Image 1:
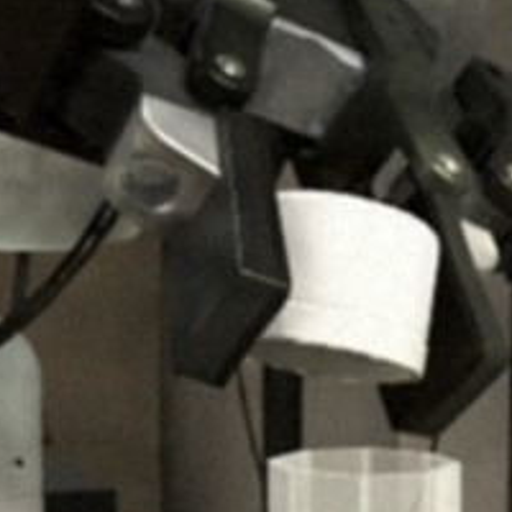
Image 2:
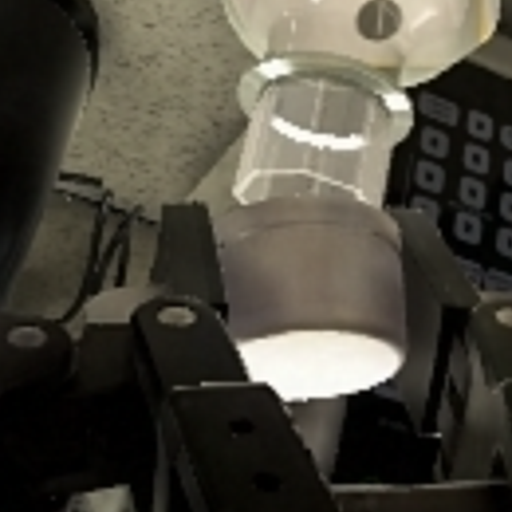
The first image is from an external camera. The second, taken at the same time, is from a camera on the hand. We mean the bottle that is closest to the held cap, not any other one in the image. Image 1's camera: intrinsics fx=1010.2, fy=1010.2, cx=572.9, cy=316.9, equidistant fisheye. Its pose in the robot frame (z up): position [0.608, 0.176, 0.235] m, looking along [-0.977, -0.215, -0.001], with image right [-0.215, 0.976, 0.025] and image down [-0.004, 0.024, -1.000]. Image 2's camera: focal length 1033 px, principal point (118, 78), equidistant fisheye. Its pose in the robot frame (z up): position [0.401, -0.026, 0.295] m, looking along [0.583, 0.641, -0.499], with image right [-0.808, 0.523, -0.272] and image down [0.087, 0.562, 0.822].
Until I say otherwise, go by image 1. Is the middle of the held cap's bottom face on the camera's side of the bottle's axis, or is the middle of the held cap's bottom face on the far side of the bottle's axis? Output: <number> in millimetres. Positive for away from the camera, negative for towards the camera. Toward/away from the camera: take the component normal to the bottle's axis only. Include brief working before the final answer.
Image 1: leading end at (315, 365), bottle at (364, 461)
Image 2: leading end at (301, 240), bottle at (304, 205)
Let g be the gap along the axis, d the offset away from image 1's camera, and s the offset to the right in image 1
s ≈ -7.1 mm
In image 1 it looks 14.0 mm out along the axis: 0.99 g + 0.15 d = 14.0
In image 2 it looks 0.6 mm across the axis (right is positive): 0.58 d + 0.81 s = 0.6
Solving: g = 12.5 mm, d = 11.0 mm
Answer: 11.0
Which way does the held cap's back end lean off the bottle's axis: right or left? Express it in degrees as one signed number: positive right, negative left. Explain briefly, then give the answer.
Leading end at (315, 365)
20 mm back along its center line: (340, 235)
If it were straight, that would be at (318, 229)
The difference has a component of 21.8 px right
At about 6.65 px/mm, that's 21.8 / 6.65 = 3.3 mm
Its back end leans asin(3.3 / 20) = 9° that way, so its leading end points left
Answer: 9
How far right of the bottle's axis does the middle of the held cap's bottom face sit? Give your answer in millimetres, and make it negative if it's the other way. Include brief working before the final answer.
Leading end at (315, 365), bottle at (364, 461)
Gap along the axis ≈ 12.6 mm
Pushed straight on, it lands at (314, 449)
Its miss has a component of 49.5 px left
Scale that way ≈ 6.95 px/mm
Offset = 49.5 / 6.95 = 7.1 mm
Answer: -7.1
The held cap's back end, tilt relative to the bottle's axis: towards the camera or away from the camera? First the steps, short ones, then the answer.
If it were straight, the held cap would be seen about 87° from end-on
It's seen about 97° from end-on
Its back end leans 97 - 87 = 10° away from the camera, so its leading end points towards the camera
Answer: Away
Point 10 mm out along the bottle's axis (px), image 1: (364, 389)
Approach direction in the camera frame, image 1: [-0.02, 1.00, 0.00]
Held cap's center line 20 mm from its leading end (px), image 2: (306, 357)
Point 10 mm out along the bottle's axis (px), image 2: (293, 256)
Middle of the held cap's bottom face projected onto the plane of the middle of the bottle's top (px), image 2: (315, 172)
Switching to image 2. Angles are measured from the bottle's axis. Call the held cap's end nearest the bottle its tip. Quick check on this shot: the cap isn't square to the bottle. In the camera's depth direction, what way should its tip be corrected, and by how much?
Toward the camera, 3°
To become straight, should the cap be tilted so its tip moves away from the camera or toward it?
It should be tilted so its tip moves toward the camera.
